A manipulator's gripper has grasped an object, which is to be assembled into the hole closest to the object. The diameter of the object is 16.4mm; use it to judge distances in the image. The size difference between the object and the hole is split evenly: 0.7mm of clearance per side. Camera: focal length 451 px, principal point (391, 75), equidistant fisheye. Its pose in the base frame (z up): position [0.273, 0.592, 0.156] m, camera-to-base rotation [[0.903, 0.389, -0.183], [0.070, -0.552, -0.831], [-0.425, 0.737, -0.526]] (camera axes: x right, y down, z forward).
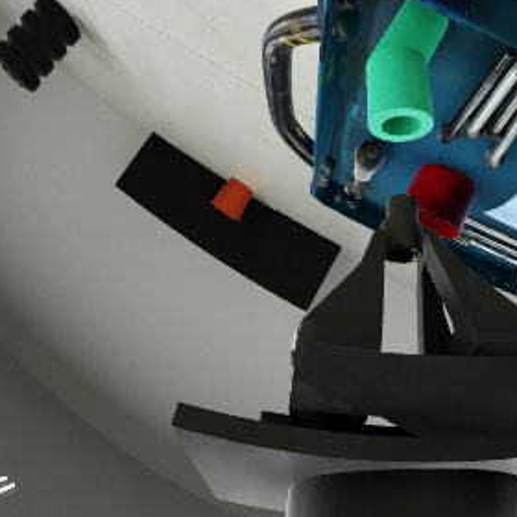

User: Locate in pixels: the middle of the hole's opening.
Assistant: (401, 126)
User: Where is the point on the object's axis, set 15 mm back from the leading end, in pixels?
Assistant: (401, 233)
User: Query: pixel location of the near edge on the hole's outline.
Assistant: (400, 115)
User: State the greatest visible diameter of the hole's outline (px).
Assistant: 41
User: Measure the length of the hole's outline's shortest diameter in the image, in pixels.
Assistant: 20
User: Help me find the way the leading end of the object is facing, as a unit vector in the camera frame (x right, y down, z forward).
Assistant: [0.04, -0.67, 0.74]
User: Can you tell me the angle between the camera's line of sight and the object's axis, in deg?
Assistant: 58
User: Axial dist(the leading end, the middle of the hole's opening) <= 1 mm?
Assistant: No
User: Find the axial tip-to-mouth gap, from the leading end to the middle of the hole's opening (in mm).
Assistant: 34.0
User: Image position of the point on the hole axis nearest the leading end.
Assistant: (407, 198)
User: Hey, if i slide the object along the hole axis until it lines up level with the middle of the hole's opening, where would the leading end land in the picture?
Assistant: (397, 129)
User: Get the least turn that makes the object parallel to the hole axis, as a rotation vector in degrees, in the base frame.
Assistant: [10, 6, -6]
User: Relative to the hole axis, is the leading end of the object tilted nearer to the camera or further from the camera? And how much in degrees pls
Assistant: 12° further
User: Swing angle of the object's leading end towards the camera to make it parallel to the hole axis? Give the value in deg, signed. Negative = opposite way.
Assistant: 12
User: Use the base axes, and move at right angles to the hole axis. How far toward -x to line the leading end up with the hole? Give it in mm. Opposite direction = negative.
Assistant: -1.2
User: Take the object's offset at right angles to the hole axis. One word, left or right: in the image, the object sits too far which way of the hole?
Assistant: left
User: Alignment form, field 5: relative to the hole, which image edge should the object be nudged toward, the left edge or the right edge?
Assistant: Right edge
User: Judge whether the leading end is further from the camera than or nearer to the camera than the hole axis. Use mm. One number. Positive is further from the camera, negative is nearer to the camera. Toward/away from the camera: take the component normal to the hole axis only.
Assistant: 2.5
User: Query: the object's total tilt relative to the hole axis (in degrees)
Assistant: 13
